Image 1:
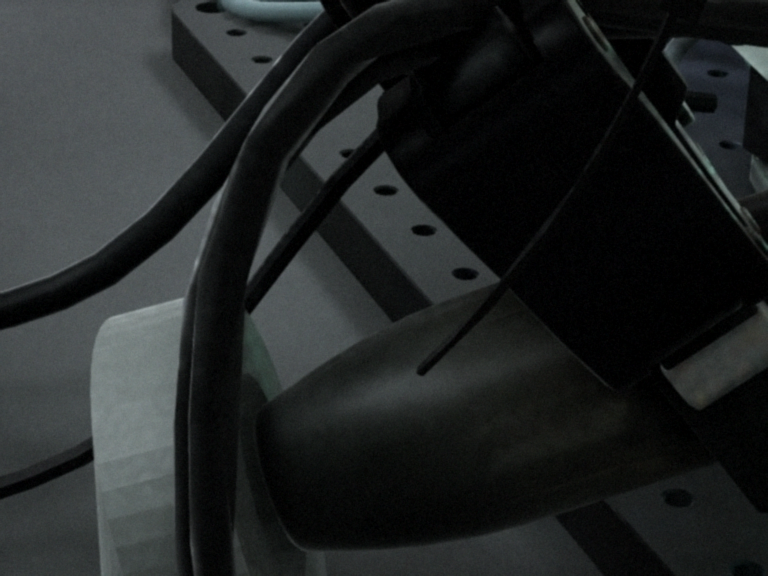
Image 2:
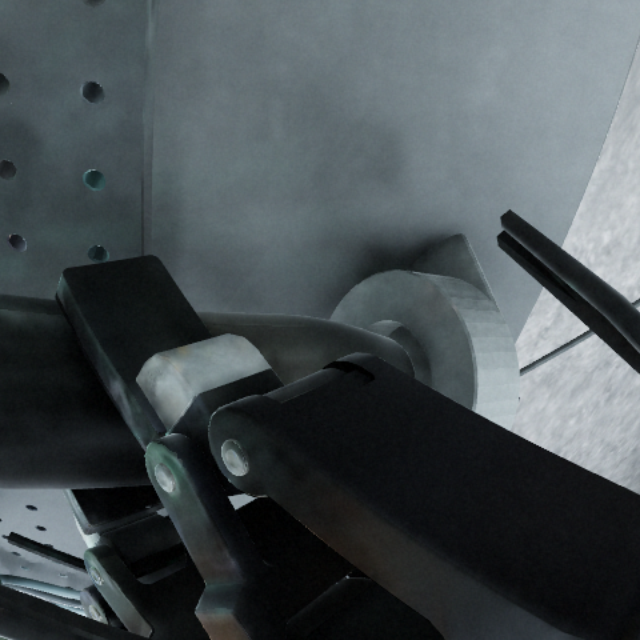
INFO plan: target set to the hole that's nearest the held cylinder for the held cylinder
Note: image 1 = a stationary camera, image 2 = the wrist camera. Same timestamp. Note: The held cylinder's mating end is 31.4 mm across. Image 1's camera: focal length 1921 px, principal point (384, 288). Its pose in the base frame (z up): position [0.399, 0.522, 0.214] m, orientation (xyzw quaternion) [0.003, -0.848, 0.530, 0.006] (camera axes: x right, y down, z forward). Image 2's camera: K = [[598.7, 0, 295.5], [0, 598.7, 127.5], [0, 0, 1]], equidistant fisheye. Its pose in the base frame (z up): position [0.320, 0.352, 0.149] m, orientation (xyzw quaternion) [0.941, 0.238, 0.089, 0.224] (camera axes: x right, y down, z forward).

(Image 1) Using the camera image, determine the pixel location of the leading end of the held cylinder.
(277, 481)
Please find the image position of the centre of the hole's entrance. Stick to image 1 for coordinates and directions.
(272, 479)
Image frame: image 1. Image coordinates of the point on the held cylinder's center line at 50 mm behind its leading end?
(563, 386)
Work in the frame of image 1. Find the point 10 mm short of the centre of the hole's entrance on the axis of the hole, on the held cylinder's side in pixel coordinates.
(329, 465)
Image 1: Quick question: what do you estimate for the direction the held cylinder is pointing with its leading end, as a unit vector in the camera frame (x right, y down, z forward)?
[-0.94, 0.32, 0.11]
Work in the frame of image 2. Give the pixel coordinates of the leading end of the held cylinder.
(386, 381)
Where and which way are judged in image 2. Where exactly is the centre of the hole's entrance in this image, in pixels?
(383, 383)
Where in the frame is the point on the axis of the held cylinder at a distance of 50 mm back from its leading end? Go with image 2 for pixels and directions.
(230, 393)
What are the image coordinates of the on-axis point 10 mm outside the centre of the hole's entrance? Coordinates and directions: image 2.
(357, 384)
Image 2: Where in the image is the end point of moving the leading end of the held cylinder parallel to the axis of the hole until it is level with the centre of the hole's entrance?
(389, 381)
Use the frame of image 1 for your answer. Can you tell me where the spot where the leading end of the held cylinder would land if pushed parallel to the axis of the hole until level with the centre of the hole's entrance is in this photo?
(270, 483)
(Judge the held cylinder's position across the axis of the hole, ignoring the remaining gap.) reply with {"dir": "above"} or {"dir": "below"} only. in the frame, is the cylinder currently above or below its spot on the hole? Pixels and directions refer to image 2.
{"dir": "above"}
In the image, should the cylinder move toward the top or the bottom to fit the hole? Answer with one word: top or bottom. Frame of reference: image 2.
bottom
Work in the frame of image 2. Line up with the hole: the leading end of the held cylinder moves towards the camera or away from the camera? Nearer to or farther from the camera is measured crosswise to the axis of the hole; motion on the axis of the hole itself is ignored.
Away
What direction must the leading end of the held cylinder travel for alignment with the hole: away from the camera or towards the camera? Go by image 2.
Away
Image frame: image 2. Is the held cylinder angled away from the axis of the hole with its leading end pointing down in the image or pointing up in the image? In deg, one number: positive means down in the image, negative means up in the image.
-4
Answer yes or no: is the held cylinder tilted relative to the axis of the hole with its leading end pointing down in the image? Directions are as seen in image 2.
No
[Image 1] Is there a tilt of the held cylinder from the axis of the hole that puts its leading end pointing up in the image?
No
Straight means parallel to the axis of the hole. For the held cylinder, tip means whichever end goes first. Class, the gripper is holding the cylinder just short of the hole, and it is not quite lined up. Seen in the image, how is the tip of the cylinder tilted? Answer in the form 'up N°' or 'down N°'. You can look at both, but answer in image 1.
down 4°
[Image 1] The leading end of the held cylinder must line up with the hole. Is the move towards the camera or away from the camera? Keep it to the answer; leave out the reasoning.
Away
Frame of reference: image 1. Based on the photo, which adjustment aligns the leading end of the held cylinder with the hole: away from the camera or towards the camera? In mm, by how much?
Away, 3 mm
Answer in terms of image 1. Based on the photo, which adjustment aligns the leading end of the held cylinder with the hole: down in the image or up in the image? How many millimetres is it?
0 mm
